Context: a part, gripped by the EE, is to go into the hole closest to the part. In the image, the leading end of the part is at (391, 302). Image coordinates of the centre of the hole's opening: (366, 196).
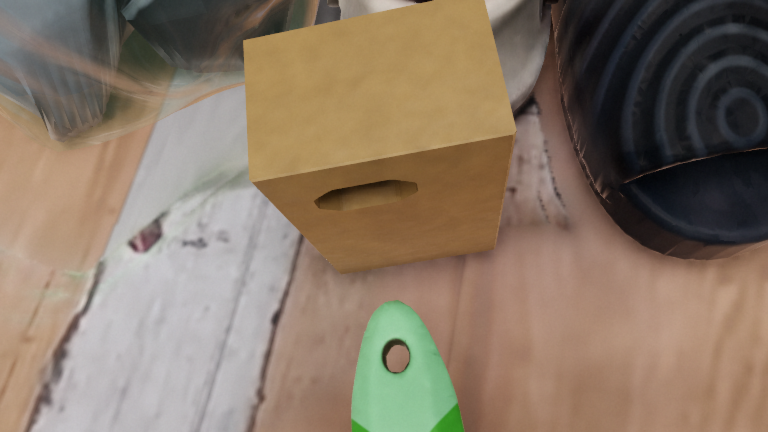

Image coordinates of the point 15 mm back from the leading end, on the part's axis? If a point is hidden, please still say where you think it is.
(398, 357)

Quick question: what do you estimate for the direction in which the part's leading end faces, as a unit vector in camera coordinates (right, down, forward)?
[-0.11, -0.87, 0.49]

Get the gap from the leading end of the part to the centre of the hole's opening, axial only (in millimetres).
31 mm

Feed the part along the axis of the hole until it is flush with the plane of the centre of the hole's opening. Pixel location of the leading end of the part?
(377, 199)

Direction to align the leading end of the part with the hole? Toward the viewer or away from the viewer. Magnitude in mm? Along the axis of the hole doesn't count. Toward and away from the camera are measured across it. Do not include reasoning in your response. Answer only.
toward, 3 mm

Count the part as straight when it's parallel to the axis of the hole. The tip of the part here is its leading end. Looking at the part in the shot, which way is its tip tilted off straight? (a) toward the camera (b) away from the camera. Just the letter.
b

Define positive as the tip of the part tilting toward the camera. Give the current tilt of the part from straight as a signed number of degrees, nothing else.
-8.7

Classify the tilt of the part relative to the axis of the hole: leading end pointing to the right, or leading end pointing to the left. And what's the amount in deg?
right, 0.6 degrees
